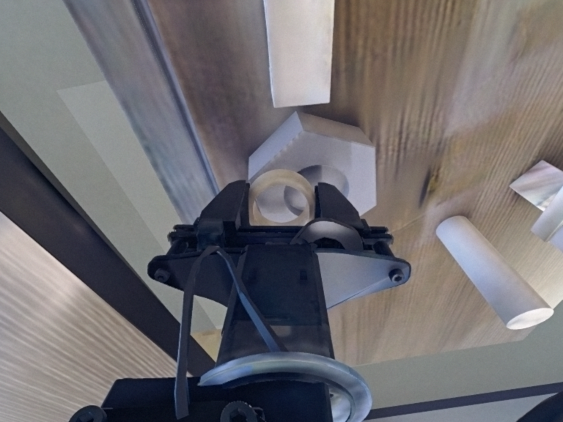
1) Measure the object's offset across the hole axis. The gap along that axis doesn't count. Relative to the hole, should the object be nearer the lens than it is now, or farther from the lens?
Farther

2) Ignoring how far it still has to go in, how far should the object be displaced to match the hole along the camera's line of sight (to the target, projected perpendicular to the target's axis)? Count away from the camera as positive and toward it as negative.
+8 mm

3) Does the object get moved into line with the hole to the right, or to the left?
right

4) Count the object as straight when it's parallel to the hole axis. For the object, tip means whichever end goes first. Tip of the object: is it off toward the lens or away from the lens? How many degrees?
Away from the lens, 12°
